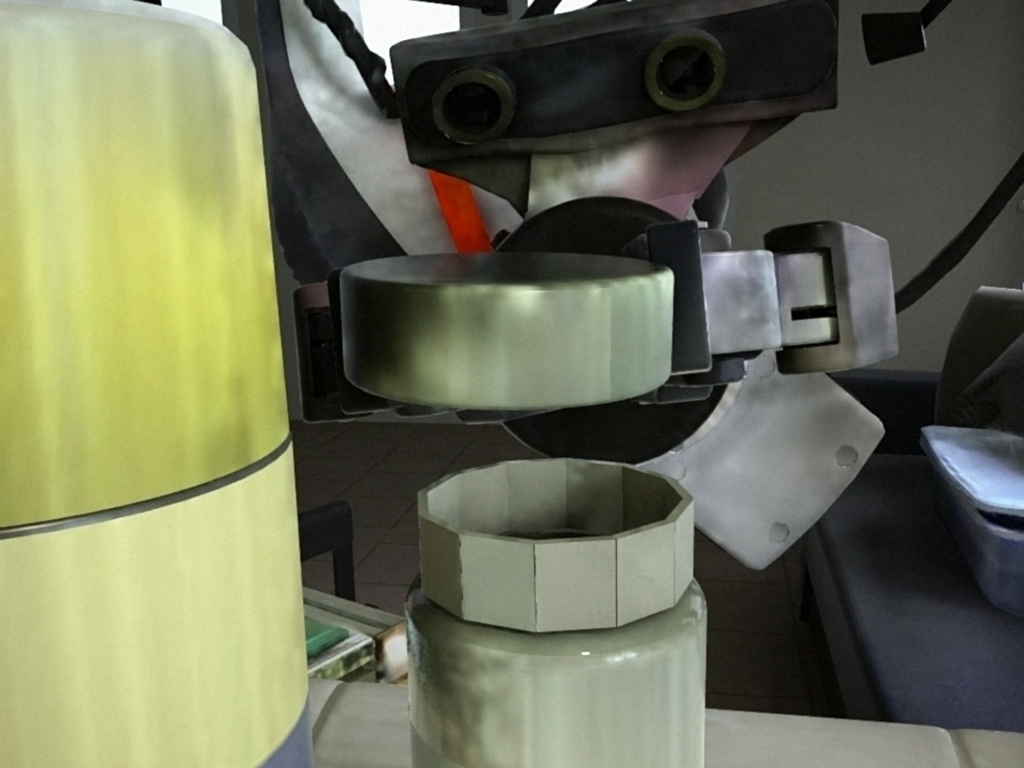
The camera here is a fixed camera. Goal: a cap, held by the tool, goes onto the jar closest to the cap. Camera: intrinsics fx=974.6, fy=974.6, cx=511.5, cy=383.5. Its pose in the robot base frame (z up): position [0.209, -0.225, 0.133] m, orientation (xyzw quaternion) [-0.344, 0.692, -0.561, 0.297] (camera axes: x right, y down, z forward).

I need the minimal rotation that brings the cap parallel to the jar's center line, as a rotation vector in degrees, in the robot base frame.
[0, 2, 0]

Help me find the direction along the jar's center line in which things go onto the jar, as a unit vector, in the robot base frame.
[0.00, 0.00, -1.00]

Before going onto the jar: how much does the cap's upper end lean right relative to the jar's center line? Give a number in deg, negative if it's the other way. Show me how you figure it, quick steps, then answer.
Leading end at (507, 371)
10 mm back along its center line: (506, 298)
If it were straight, that would be at (505, 298)
The difference has a component of 1.6 px right
At about 7.45 px/mm, that's 1.6 / 7.45 = 0.2 mm
Its upper end leans asin(0.2 / 10) = 1° that way, so its leading end points left
Answer: 1

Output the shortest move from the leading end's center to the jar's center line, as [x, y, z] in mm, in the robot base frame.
[-3.6, -4.5, 0.0]

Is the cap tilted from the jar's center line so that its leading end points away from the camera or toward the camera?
away

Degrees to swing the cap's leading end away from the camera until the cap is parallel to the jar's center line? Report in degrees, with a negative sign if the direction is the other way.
-2

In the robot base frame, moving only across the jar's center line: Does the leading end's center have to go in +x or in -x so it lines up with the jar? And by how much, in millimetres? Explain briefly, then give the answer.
Move right ≈ 5.8 mm, along [-0.60, -0.80, 0.00]
Move away from the camera ≈ -0.2 mm, along [0.80, -0.60, 0.00]
x: 5.8 × -0.6 + -0.2 × 0.8 = -3.6 mm
Answer: 3.6 mm -x
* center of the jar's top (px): (551, 495)
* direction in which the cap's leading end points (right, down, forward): [0.00, 0.97, 0.22]
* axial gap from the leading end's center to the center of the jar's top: 17.6 mm
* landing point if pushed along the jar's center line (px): (510, 495)
